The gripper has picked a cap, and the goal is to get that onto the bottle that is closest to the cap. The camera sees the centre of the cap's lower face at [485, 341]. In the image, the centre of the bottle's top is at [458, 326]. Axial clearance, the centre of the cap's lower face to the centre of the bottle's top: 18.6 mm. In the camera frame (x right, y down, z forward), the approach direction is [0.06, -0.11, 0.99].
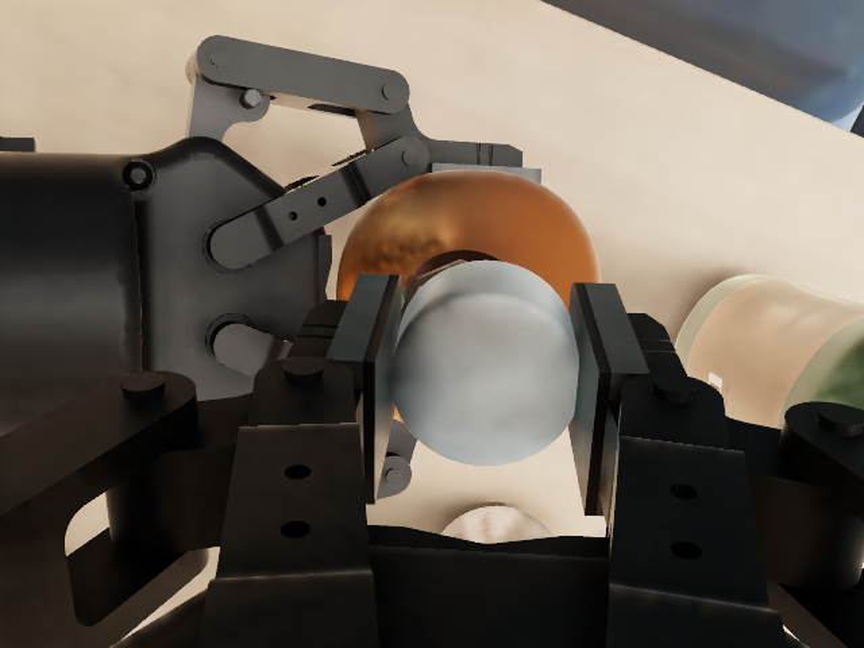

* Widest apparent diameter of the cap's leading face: 175 px
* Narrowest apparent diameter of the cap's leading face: 160 px
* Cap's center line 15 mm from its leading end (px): [486, 379]
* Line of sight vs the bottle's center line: 7 degrees
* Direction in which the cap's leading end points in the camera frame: [0.05, -0.38, 0.92]
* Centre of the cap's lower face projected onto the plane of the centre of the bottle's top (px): [486, 328]
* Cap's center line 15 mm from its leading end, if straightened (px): [485, 353]

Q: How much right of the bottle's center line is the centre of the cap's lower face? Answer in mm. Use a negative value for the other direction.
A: +5

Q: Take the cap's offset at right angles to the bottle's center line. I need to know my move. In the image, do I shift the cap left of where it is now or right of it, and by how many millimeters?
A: Left of it, 5 mm

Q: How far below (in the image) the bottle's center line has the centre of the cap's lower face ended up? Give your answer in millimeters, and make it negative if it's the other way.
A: 0

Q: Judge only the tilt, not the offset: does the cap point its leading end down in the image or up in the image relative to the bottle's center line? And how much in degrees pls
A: Up, 16 degrees

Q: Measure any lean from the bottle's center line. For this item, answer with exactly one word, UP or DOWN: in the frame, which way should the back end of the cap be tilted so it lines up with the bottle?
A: UP
